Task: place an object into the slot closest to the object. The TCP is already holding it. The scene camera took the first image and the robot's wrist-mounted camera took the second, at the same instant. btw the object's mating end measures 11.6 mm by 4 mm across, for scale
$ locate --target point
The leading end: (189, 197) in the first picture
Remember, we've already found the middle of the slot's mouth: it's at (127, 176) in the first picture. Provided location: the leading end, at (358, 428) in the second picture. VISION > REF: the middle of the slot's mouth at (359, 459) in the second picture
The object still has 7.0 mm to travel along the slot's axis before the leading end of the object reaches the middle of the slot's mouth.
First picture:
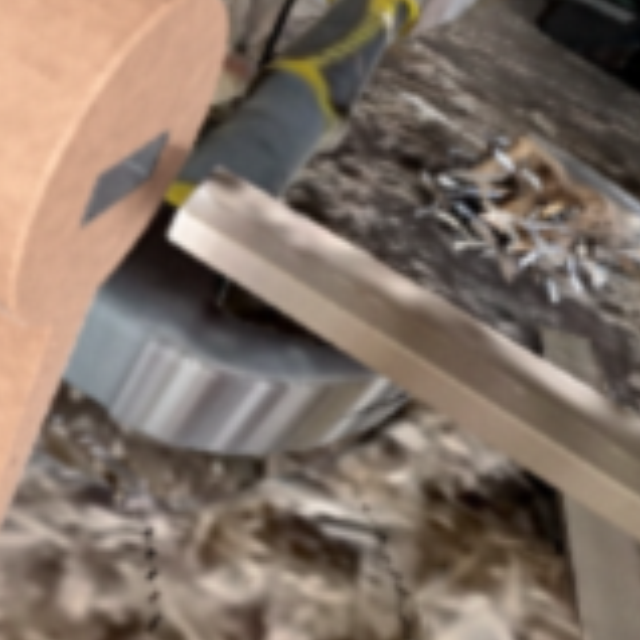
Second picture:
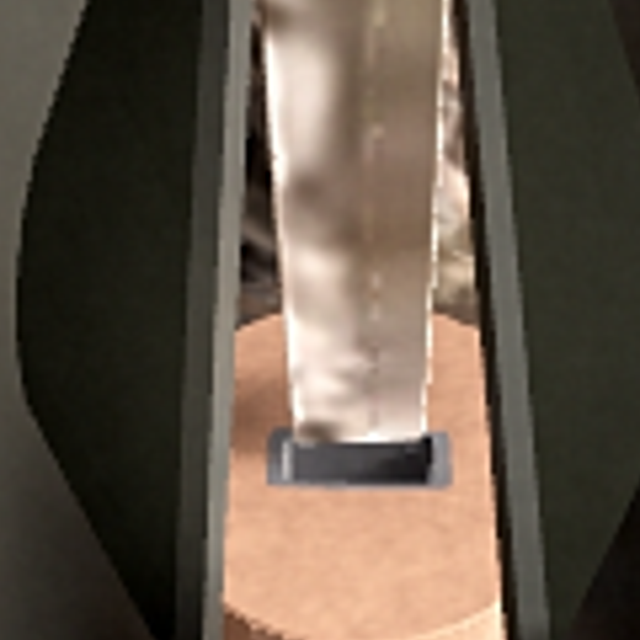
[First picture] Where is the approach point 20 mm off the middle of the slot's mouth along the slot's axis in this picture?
(291, 280)
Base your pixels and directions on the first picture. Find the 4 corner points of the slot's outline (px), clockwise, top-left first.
(103, 176), (163, 136), (147, 177), (87, 220)
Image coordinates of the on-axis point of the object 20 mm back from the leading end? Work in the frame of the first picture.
(361, 304)
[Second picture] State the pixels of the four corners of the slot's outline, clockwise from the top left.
(285, 433), (433, 435), (435, 483), (283, 482)
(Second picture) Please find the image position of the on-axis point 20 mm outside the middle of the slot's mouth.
(362, 312)
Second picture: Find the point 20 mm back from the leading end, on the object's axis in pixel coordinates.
(355, 268)
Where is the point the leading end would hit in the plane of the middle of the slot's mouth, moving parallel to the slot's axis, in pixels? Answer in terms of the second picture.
(357, 474)
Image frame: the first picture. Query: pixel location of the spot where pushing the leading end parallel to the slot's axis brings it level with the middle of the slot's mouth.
(132, 162)
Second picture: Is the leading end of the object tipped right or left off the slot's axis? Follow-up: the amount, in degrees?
1 deg right
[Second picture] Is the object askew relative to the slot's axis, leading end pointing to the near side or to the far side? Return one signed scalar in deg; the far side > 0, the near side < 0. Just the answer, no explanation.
0
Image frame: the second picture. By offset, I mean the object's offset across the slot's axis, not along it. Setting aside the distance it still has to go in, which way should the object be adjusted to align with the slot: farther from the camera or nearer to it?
Farther
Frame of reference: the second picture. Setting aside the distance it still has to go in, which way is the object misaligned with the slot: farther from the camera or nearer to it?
Nearer
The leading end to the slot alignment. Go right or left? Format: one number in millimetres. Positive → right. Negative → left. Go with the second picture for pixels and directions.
0.1
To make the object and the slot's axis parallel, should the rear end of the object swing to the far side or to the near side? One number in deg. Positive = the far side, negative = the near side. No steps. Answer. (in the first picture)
-1
